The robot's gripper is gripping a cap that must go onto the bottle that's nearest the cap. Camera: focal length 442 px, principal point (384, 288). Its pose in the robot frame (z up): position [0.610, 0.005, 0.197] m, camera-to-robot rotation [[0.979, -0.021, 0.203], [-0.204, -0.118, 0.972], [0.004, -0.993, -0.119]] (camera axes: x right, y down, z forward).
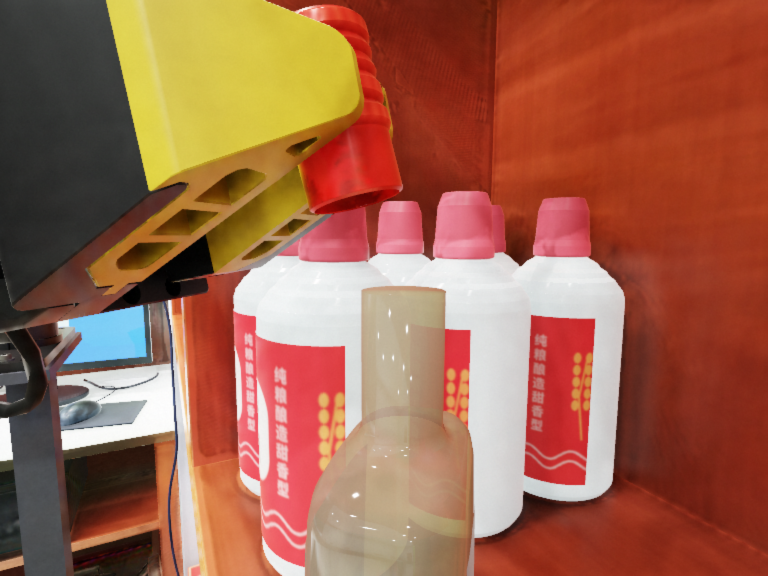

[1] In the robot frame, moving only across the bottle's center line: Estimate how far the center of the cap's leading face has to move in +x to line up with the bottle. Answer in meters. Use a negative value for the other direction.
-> 0.0095
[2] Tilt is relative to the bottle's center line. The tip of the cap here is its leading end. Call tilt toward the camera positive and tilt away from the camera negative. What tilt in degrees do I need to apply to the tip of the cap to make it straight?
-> -4°
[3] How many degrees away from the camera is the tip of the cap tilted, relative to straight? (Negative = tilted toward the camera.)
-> -4°
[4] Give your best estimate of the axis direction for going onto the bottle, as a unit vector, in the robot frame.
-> [0.00, 0.00, -1.00]
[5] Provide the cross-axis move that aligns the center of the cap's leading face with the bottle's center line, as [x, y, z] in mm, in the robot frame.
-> [9.5, -4.0, 0.0]
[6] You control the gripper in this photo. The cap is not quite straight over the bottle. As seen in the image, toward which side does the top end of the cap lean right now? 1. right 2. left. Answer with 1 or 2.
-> 2
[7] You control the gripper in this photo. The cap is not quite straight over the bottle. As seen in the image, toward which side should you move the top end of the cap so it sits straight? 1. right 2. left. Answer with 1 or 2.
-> 1
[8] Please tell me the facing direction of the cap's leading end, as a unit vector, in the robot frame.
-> [0.23, -0.12, -0.97]
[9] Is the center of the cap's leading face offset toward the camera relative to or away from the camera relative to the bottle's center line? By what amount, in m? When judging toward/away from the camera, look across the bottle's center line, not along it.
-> away, 0.0020 m
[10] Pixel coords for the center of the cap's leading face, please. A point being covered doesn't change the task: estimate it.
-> (357, 202)
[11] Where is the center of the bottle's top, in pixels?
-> (403, 290)
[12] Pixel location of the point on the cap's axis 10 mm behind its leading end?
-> (345, 157)
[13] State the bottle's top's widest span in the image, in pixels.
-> 84 px
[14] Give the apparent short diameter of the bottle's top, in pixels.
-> 11 px
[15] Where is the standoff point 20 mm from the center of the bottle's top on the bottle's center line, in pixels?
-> (404, 197)
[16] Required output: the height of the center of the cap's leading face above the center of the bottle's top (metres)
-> 0.0190 m
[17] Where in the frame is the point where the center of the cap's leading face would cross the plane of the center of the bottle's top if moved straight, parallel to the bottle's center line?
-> (357, 289)
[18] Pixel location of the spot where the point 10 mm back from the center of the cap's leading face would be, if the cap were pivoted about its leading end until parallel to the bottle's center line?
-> (357, 155)
